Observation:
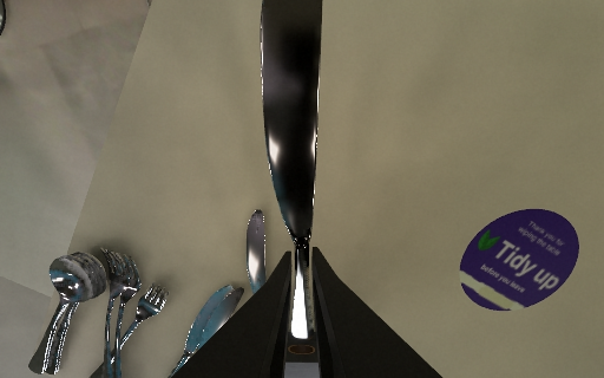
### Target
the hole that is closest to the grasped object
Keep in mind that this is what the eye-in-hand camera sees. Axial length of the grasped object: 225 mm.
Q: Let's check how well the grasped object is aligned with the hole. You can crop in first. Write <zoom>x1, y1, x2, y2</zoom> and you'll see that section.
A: <zoom>240, 258, 360, 378</zoom>
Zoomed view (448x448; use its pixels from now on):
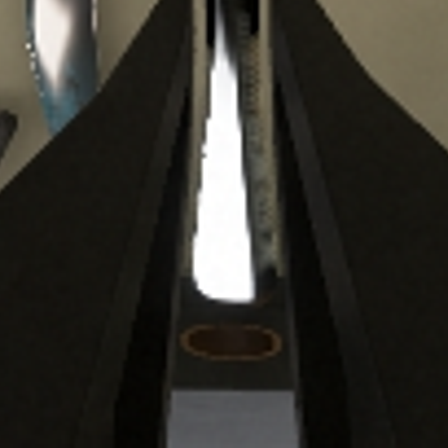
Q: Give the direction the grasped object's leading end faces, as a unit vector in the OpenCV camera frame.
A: [0.00, 0.85, 0.53]
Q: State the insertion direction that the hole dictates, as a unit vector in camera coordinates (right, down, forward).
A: [0.02, 0.85, 0.53]
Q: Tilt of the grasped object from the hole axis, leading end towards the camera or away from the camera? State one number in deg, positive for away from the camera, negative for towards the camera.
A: -0.4
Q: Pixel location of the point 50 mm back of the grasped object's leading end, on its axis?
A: [232, 185]
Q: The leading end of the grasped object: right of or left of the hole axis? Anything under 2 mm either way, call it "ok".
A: ok
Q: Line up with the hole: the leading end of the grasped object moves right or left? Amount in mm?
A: left, 0.9 mm
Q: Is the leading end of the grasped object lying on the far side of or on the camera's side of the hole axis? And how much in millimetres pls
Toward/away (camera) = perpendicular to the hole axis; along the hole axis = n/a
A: far side, 4.4 mm
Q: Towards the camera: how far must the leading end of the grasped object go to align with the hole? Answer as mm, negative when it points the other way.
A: 4.4
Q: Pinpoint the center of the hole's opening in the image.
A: [231, 341]
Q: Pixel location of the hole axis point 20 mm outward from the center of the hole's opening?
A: [229, 302]
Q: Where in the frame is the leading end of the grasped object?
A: [233, 303]
